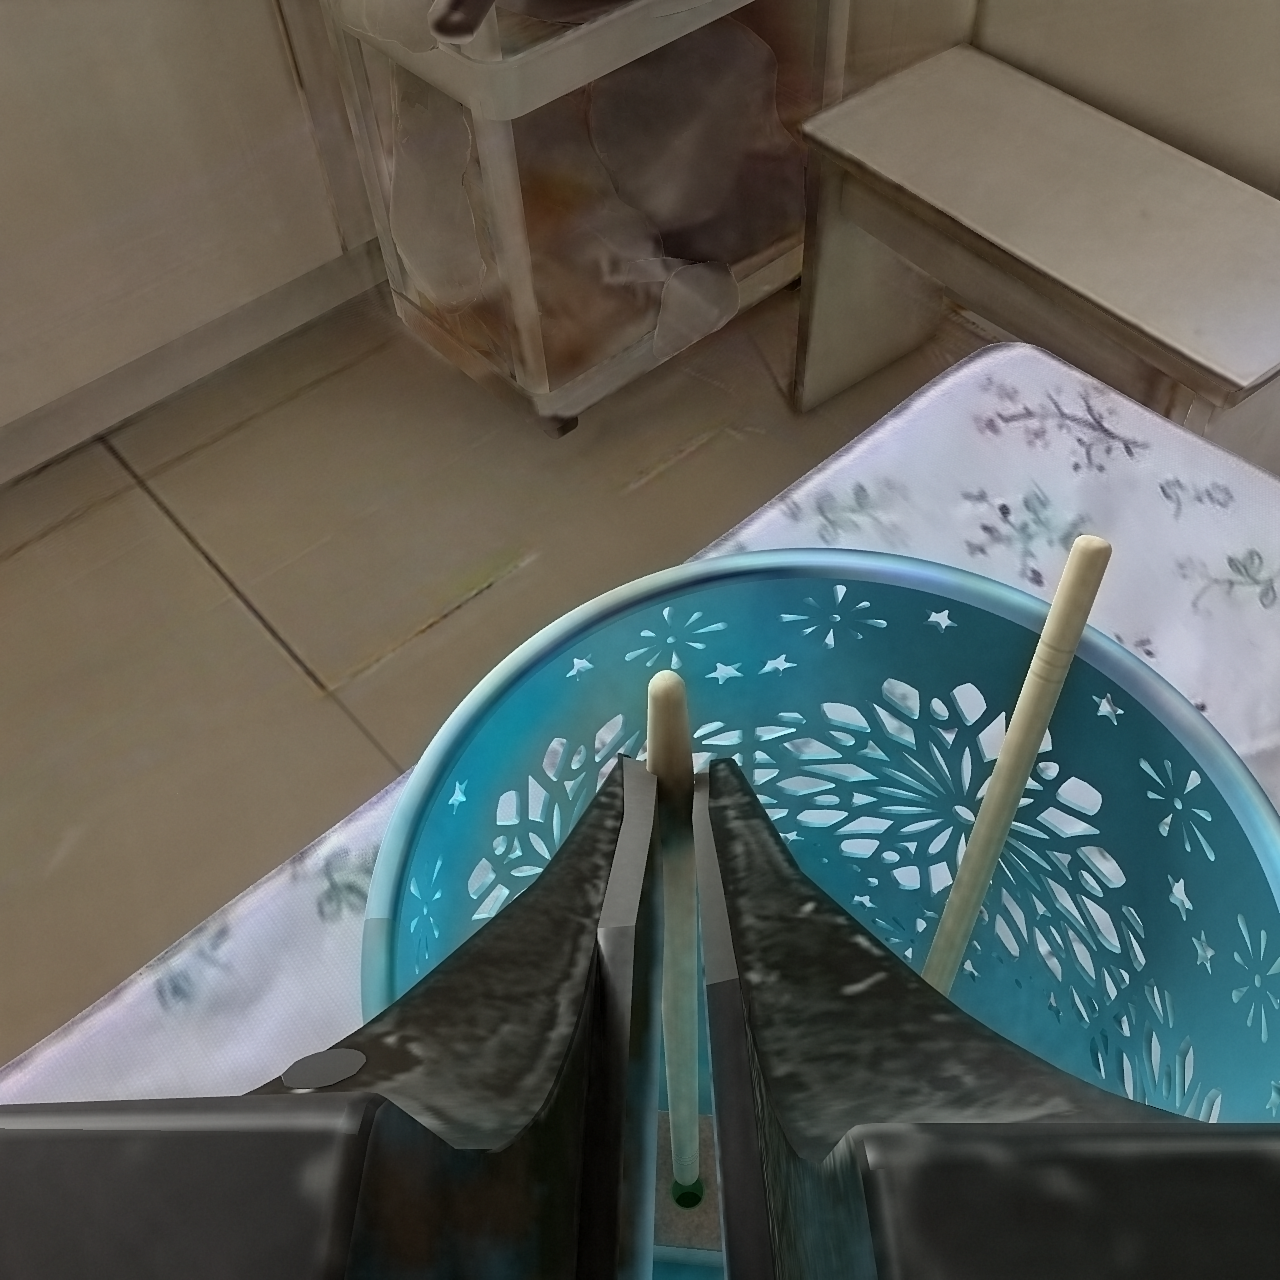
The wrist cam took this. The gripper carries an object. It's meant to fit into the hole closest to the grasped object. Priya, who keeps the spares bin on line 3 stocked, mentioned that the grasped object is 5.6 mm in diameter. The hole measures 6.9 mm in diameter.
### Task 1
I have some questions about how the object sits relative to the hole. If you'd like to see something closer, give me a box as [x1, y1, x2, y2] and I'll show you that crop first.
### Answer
[640, 1130, 750, 1240]
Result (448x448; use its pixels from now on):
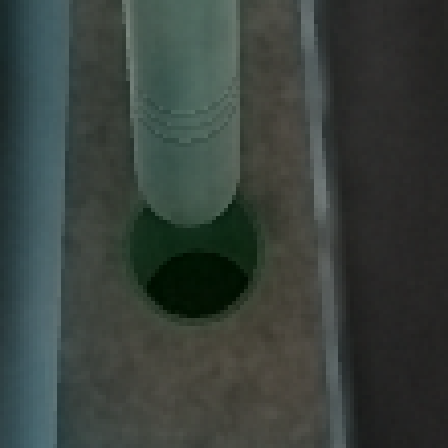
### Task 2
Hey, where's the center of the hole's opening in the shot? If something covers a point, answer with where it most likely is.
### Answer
[193, 249]
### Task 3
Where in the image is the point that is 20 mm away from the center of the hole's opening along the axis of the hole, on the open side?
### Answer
[184, 154]
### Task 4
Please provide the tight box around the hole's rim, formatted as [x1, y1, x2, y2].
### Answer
[130, 182, 257, 317]
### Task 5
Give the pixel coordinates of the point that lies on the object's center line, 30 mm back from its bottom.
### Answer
[182, 22]
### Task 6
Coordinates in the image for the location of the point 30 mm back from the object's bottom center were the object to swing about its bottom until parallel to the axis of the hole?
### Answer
[172, 22]
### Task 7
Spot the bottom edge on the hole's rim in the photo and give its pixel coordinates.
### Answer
[195, 317]
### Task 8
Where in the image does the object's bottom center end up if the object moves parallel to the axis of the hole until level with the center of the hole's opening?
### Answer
[188, 182]
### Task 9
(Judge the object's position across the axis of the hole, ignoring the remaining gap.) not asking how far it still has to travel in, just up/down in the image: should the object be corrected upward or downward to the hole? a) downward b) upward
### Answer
a
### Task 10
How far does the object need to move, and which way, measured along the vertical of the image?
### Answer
3 mm toward the bottom
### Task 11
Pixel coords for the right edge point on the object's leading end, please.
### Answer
[239, 176]
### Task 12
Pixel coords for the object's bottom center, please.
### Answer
[188, 176]
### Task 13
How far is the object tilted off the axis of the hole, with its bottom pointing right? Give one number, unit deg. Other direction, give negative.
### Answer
-1
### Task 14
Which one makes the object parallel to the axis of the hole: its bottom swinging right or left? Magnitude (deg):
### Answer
Right, 1°
